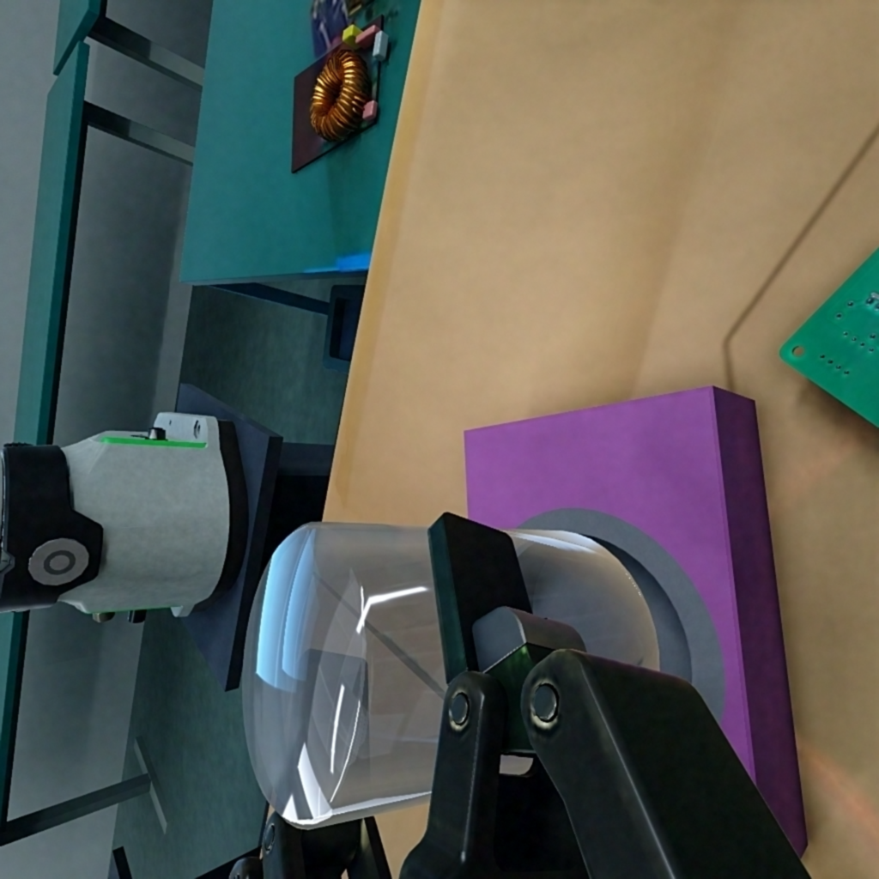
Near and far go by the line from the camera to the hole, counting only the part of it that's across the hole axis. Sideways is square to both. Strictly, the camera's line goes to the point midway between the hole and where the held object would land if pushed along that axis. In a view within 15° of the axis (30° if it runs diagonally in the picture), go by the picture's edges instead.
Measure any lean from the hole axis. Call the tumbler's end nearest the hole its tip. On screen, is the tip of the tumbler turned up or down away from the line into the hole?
down

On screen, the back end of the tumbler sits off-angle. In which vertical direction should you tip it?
Down

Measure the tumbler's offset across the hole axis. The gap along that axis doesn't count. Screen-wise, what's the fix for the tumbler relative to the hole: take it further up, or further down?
Take it further down on the screen.

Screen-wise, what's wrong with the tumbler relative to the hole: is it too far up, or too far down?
It's too far up on the screen.
